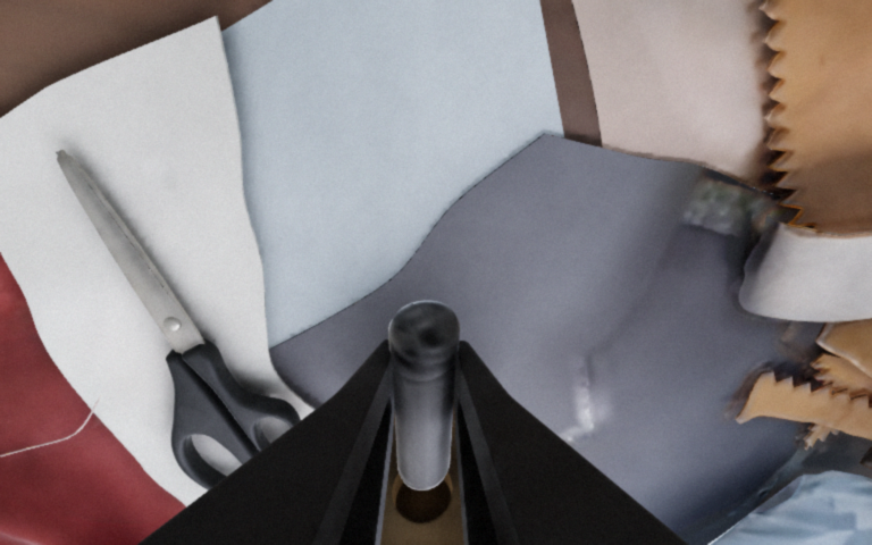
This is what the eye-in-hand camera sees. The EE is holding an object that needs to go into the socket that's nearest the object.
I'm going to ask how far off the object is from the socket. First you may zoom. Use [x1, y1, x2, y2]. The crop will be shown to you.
[250, 245, 550, 545]
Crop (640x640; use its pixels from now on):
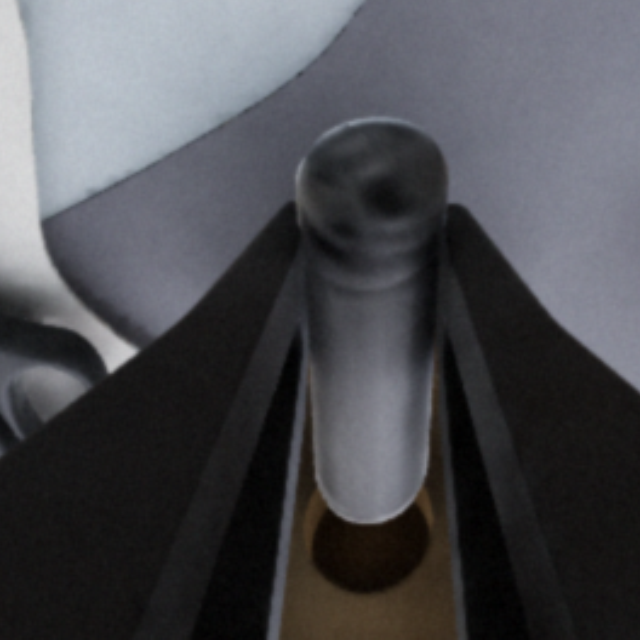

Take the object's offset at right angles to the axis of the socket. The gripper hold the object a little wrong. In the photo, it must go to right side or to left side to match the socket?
Left side

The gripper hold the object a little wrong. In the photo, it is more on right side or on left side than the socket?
Right side

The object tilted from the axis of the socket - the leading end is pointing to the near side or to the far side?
Near side

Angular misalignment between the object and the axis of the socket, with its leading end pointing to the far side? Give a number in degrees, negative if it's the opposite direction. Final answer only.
-16

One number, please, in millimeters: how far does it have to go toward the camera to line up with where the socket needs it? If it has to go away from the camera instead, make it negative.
+3.7 mm

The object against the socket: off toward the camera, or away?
away

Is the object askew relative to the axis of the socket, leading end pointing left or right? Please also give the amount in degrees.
Left, 3 degrees

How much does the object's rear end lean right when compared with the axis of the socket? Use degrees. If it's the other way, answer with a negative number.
3
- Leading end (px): (369, 482)
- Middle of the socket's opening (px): (368, 521)
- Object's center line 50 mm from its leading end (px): (368, 220)
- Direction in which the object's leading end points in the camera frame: [-0.01, 0.86, 0.51]
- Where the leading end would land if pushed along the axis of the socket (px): (370, 494)
